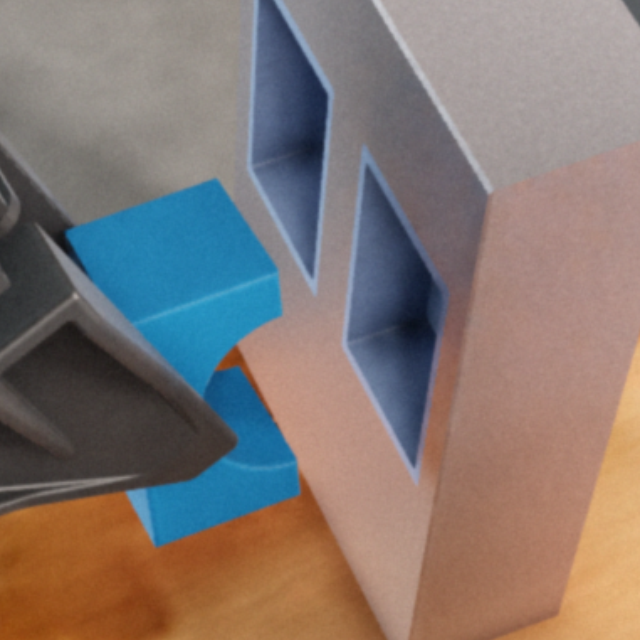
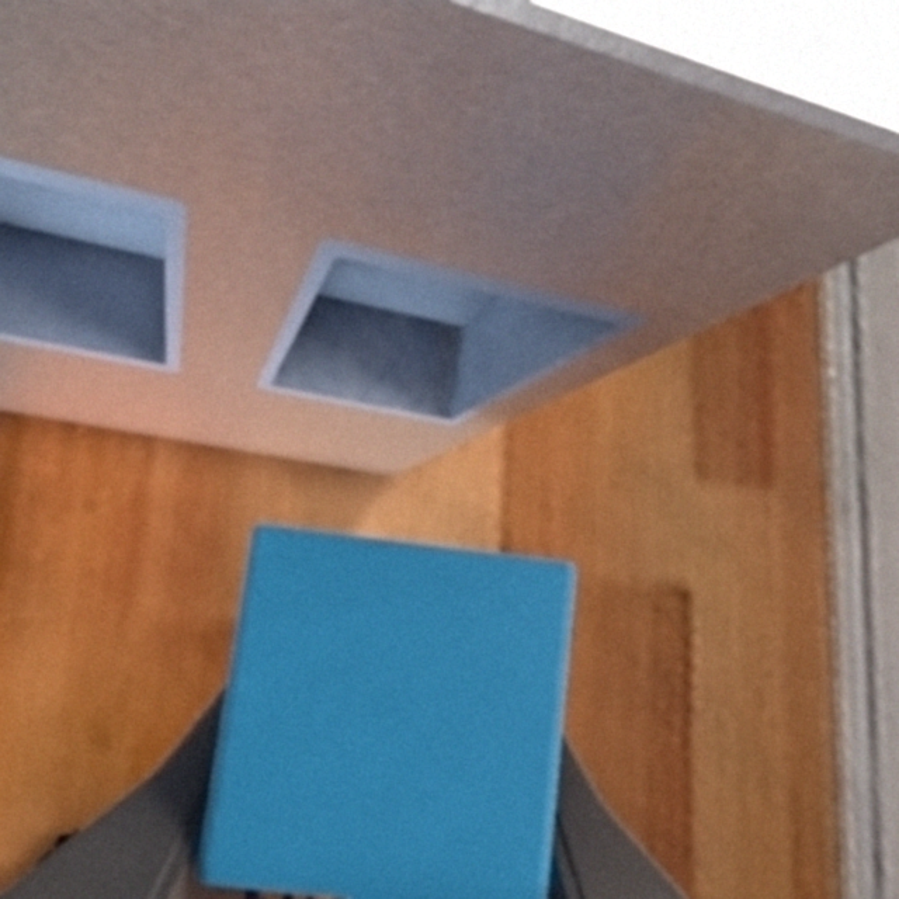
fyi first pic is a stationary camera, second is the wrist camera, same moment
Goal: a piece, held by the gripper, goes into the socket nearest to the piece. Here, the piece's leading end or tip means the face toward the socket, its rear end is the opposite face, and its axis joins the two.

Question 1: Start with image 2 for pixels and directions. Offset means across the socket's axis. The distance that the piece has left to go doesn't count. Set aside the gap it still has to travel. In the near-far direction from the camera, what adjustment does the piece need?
Move it farther from the camera.
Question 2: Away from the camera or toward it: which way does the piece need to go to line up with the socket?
away
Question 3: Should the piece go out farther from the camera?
Yes
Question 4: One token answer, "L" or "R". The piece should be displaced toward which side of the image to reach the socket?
L
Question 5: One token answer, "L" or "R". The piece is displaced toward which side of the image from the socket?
R
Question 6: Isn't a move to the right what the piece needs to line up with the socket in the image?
No
